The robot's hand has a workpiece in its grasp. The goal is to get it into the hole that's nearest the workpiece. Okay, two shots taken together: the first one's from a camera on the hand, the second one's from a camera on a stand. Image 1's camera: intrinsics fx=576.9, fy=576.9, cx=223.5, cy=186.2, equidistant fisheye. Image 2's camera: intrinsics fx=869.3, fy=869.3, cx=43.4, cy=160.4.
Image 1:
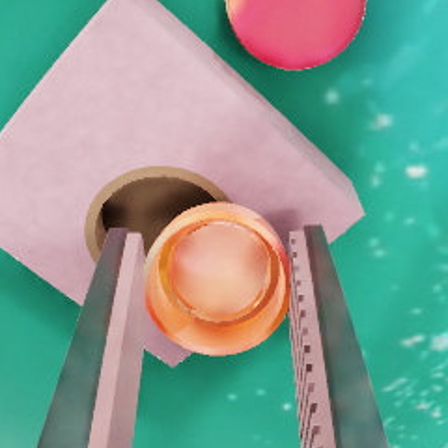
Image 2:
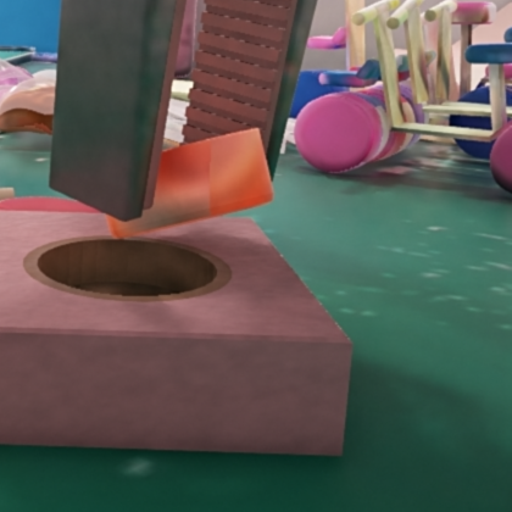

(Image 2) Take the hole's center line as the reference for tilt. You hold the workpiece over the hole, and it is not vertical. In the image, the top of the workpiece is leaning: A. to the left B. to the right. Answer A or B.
A
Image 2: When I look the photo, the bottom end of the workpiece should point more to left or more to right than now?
left
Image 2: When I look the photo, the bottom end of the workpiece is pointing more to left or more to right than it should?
right
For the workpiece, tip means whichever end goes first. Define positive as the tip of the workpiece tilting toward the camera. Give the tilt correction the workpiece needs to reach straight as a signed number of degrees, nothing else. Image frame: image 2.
-15
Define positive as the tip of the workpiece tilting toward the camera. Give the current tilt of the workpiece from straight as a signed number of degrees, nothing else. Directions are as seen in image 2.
15
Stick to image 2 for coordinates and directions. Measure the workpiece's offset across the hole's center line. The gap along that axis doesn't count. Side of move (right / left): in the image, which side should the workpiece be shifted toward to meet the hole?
Left
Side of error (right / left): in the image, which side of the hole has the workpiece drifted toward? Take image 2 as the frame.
Right
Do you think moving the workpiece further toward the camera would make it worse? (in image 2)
No
